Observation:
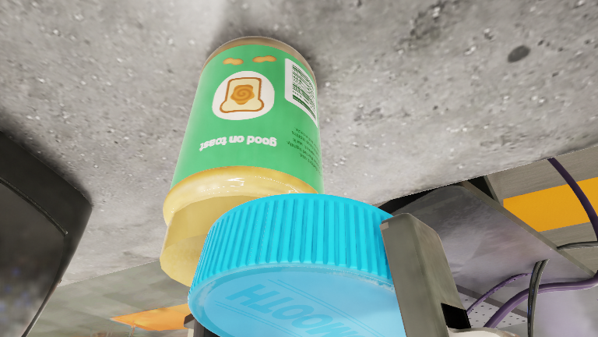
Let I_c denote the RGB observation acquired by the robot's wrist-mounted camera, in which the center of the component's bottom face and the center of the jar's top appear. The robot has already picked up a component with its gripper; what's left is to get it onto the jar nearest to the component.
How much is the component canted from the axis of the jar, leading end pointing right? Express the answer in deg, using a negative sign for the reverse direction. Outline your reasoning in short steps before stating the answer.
Leading end at [310, 260]
20 mm back along its center line: [307, 320]
If it were straight, that would be at [313, 323]
The difference has a component of 6.4 px left
At about 3.3 px/mm, that's 6.4 / 3.3 = 1.9 mm
Its rear end leans asin(1.9 / 20) = 5° that way, so its leading end points right
Answer: 5

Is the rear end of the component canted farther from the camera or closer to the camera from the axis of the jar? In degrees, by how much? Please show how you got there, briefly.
Leading end at [310, 260]
20 mm back along its center line: [307, 320]
If it were straight, that would be at [313, 323]
The difference has a component of 1.8 px closer to the camera
At about 0.94 px/mm, that's 1.8 / 0.94 = 1.9 mm
Its rear end leans asin(1.9 / 20) = 5° that way, so its leading end points farther from the camera
Answer: closer, 5°

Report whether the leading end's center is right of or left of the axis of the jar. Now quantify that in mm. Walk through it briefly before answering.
Leading end at [310, 260], jar at [243, 269]
Gap along the axis ≈ 7.8 mm
Pushed straight on, it lands at [310, 239]
Its miss has a component of 65.2 px right
Scale that way ≈ 2.59 px/mm
Offset = 65.2 / 2.59 = 25.2 mm
Answer: right, 25.2 mm

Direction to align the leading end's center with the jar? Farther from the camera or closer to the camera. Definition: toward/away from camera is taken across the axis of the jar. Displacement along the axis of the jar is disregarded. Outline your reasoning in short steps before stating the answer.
Leading end at [310, 260], jar at [243, 269]
Gap along the axis ≈ 7.8 mm
Pushed straight on, it lands at [310, 239]
Its miss has a component of 30.5 px closer to the camera
Scale that way ≈ 1.09 px/mm
Offset = 30.5 / 1.09 = 28.0 mm
Answer: farther
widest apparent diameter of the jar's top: 162 px
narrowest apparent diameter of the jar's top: 63 px
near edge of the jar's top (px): [237, 231]
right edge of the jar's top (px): [323, 270]
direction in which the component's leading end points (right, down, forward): [0.07, -0.71, 0.70]
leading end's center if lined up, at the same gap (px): [241, 288]
